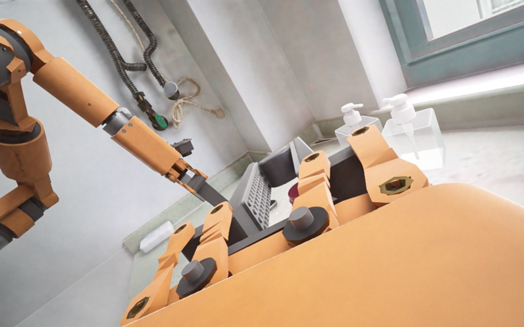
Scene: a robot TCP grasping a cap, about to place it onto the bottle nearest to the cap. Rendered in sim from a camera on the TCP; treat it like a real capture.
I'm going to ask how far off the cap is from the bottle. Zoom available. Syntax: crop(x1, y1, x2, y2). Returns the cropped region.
crop(240, 110, 340, 210)
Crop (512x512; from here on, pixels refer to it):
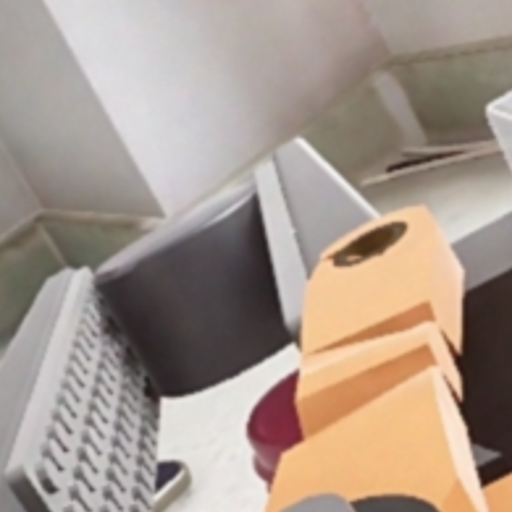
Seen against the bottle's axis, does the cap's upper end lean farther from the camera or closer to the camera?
farther
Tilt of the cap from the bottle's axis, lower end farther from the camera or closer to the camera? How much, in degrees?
closer, 11 degrees
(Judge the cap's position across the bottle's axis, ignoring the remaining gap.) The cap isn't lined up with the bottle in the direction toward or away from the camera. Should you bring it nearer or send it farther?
Nearer
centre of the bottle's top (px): (319, 395)
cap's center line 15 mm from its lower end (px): (188, 250)
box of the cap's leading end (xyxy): [158, 297, 331, 400]
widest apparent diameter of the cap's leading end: 197 px
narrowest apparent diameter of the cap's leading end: 41 px
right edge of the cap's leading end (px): (331, 299)
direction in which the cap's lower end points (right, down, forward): [0.50, 0.86, 0.10]
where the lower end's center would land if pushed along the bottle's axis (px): (271, 395)
